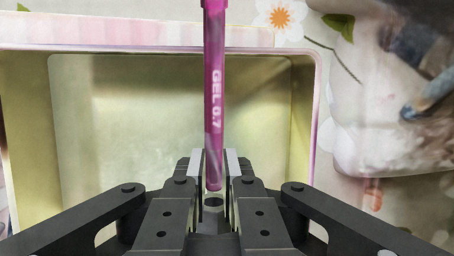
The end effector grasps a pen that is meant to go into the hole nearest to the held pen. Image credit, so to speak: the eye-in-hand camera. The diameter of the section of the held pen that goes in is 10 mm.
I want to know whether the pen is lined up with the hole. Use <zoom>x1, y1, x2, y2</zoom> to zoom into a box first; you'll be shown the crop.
<zoom>140, 120, 250, 230</zoom>
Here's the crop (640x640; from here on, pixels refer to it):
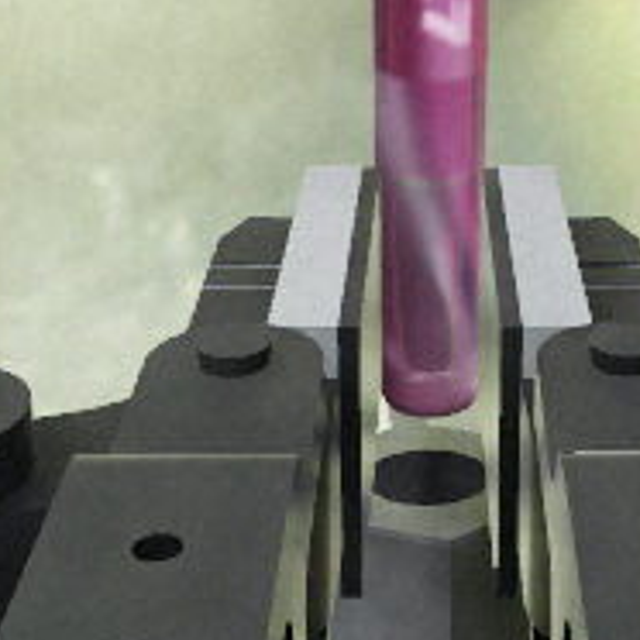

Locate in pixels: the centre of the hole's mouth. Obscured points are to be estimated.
(427, 476)

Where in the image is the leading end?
(429, 400)

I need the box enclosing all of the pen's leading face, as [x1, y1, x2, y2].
[380, 375, 479, 426]

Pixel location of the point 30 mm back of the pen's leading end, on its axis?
(431, 103)

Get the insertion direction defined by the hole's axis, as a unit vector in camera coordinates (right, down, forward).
[-0.01, 0.98, 0.20]

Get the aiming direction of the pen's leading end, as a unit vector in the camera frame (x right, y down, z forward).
[-0.02, 0.95, 0.32]

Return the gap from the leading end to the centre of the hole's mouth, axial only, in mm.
6.9 mm

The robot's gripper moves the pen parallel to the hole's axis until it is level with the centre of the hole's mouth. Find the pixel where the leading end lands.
(429, 467)

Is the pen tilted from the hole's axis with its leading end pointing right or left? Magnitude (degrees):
Left, 0.3°

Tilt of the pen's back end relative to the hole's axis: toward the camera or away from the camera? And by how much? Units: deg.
Toward, 7.0°

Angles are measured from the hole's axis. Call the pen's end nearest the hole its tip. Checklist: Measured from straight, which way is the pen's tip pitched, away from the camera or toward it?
The tip is pitched 7.0° away from the camera.

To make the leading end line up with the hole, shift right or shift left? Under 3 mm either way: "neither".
neither

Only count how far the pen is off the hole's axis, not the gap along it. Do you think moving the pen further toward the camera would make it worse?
No

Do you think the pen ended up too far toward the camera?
No
